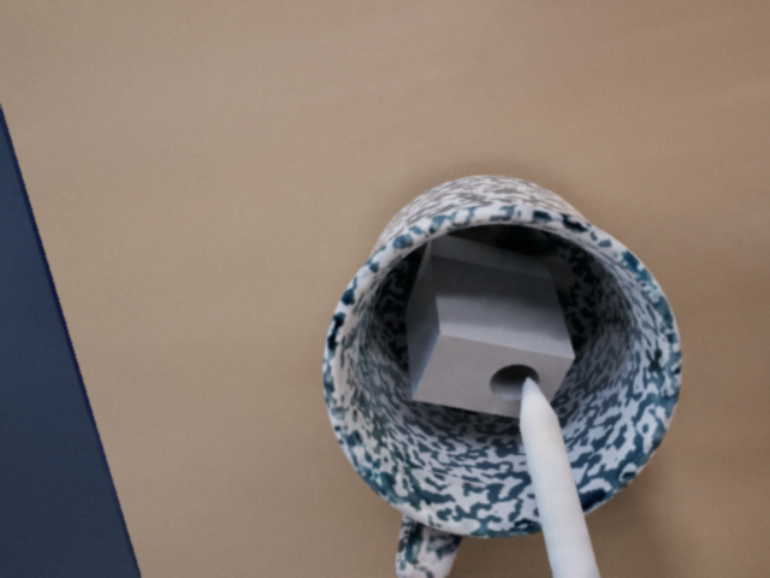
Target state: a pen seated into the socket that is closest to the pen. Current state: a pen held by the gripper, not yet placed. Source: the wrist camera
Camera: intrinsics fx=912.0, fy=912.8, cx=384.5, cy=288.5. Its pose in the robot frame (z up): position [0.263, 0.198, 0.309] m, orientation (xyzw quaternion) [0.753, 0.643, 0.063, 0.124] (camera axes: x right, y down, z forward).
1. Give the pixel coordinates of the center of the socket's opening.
(514, 382)
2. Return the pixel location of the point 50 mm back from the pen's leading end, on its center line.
(565, 532)
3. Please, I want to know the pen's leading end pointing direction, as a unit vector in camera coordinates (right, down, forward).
[-0.07, -0.68, 0.73]
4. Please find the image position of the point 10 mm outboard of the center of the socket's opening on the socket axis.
(520, 408)
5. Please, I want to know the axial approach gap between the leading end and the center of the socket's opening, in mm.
1.1 mm
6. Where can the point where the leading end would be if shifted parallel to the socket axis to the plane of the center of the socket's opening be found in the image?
(527, 376)
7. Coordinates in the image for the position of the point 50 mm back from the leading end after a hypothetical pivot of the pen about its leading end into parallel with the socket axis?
(561, 524)
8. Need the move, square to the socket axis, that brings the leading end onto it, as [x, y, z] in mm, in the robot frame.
[1.8, -3.8, -0.7]
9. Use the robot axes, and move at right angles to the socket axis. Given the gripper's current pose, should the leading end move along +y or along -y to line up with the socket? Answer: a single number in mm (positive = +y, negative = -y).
-3.8
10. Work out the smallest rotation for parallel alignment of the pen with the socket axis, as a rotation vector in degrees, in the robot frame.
[1, -4, 0]
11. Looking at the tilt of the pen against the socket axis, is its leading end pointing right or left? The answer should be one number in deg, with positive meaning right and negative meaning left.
-1
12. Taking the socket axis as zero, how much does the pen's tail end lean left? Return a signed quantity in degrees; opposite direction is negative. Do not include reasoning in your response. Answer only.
-1
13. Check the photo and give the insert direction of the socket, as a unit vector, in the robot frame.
[-0.40, -0.03, -0.91]
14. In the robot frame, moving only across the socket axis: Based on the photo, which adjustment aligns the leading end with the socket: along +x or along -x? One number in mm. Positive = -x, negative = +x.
-1.8
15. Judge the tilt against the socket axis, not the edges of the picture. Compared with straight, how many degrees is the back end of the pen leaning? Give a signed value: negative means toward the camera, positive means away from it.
+4°
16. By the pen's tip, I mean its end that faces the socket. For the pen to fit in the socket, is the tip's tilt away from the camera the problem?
No
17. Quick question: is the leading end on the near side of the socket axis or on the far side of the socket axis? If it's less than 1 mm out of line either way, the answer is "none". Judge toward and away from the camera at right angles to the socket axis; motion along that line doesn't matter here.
Near side
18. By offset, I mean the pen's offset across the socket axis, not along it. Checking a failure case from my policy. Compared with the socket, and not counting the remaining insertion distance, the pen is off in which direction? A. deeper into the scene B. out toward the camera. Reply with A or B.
B
